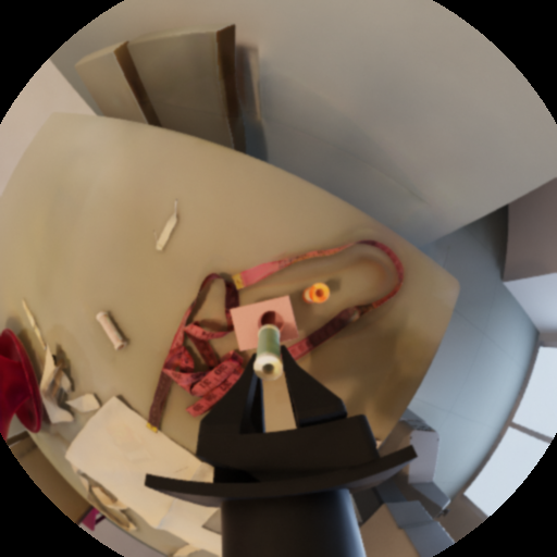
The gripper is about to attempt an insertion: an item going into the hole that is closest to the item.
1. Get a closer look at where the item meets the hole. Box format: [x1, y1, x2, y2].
[220, 270, 330, 380]
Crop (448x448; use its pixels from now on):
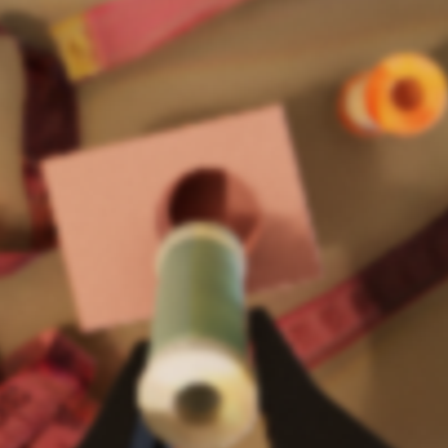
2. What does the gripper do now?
Swing the item's back end 2° to the left and 15° toward the top of the picture, pivoting on its leading end. Move the item 7.5 mm toward the top of the picture. Then slide it straight in.
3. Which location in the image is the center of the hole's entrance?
(207, 220)
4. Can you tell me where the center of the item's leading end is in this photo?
(201, 260)
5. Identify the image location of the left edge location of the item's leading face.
(156, 260)
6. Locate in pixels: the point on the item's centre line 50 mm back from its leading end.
(199, 383)
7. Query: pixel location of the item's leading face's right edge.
(245, 260)
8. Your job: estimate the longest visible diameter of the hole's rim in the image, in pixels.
106 px
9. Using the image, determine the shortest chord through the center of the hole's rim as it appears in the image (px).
105 px
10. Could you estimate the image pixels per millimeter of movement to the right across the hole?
4.6
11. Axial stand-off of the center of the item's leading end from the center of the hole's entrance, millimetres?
Unclear from nearly end-on: about 9 to 30 mm. A look from the side would help.
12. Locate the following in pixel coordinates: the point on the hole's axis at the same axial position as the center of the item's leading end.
(205, 224)
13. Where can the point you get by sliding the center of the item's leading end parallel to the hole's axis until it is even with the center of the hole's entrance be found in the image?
(204, 253)
